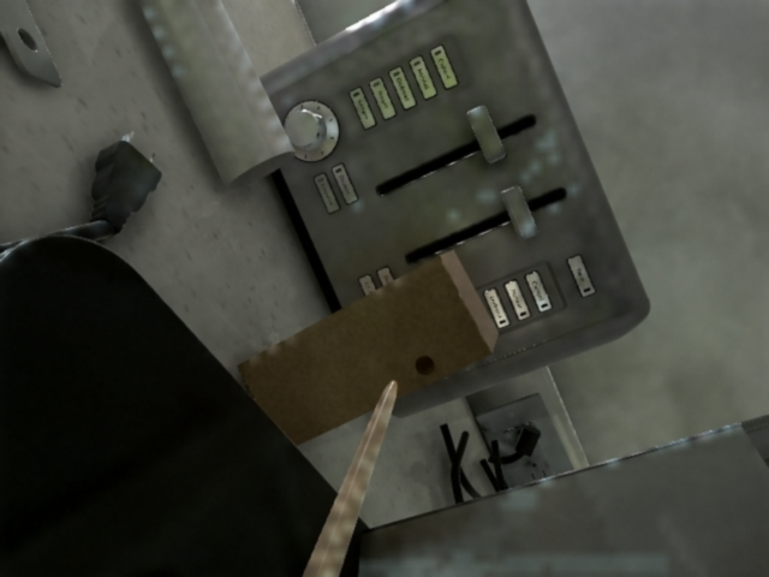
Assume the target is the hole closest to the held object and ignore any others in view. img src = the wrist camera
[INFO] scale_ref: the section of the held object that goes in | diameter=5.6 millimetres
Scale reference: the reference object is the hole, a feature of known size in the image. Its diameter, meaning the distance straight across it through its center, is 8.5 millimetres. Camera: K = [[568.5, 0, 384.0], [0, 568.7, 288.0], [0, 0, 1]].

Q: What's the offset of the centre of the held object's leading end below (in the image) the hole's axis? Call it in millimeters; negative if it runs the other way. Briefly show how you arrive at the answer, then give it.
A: Leading end at (393, 383), hole at (424, 365)
Gap along the axis ≈ 30.0 mm
Pushed straight in, it lands at (410, 363)
Its miss has a component of 1.2 px up in the image
Scale that way ≈ 2.23 px/mm
Offset = 1.2 / 2.23 = 0.5 mm
So: -0.5

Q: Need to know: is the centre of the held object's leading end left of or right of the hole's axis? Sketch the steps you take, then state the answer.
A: Leading end at (393, 383), hole at (424, 365)
Gap along the axis ≈ 30.0 mm
Pushed straight in, it lands at (410, 363)
Its miss has a component of 14.9 px left
Scale that way ≈ 2.26 px/mm
Offset = 14.9 / 2.26 = 6.6 mm
So: Left

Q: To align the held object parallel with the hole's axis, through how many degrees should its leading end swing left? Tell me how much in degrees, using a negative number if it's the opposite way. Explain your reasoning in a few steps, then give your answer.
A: Leading end at (393, 383)
50 mm back along its center line: (374, 435)
If it were straight, that would be at (354, 430)
The difference has a component of 19.1 px right
At about 3.19 px/mm, that's 19.1 / 3.19 = 6.0 mm
Its tail end leans asin(6.0 / 50) = 7° that way, so its leading end points left
So: -7

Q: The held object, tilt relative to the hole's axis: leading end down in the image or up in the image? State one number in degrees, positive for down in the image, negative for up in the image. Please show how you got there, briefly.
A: Leading end at (393, 383)
50 mm back along its center line: (374, 435)
If it were straight, that would be at (354, 430)
The difference has a component of 3.4 px down in the image
At about 3.18 px/mm, that's 3.4 / 3.18 = 1.1 mm
Its tail end leans asin(1.1 / 50) = 1° that way, so its leading end points up in the image
So: -1
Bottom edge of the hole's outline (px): (424, 375)
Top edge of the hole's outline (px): (425, 355)
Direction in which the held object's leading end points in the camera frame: [0.13, -0.15, 0.98]
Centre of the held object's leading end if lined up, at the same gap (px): (410, 385)
